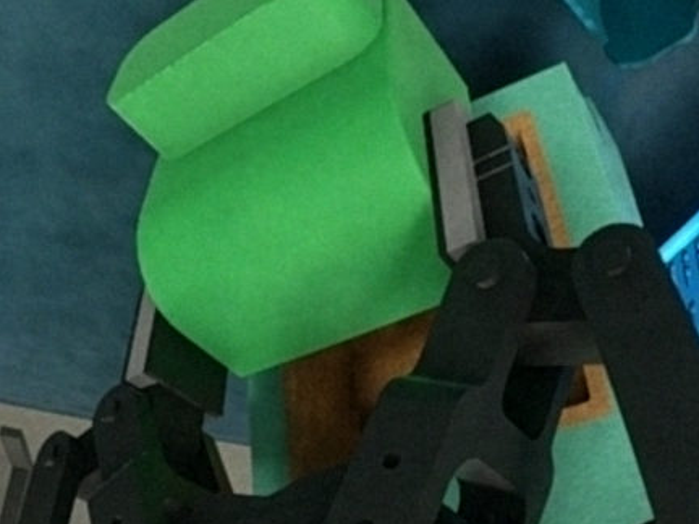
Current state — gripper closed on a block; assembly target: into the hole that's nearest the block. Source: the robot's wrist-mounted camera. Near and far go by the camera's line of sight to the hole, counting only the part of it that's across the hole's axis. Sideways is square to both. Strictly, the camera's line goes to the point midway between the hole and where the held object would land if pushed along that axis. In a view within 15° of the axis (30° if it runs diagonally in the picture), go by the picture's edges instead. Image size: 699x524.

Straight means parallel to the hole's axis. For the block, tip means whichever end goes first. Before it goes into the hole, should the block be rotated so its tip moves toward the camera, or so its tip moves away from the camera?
It should be rotated so its tip moves away from the camera.
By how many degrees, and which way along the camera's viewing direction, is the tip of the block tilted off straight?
14° toward the camera
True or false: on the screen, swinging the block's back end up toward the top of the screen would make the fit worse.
True
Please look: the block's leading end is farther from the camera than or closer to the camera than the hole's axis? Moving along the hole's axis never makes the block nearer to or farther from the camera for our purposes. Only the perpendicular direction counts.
farther
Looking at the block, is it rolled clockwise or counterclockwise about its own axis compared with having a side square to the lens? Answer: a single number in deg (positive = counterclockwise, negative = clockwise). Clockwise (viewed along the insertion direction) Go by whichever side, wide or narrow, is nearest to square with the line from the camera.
-29
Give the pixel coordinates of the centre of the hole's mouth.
(415, 300)
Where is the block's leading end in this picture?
(359, 224)
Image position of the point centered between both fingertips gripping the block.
(318, 207)
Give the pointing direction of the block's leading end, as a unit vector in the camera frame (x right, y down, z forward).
[0.58, 0.60, 0.55]
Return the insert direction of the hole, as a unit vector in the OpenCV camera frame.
[0.54, 0.41, 0.74]
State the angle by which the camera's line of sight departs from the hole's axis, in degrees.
33°
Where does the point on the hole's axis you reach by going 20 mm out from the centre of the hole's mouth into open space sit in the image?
(373, 269)
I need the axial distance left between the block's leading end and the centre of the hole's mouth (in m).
0.0122 m
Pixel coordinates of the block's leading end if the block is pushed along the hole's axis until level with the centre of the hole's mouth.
(384, 244)
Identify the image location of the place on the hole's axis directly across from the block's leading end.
(390, 281)
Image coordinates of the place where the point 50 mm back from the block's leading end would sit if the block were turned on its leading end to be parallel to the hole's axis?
(223, 114)
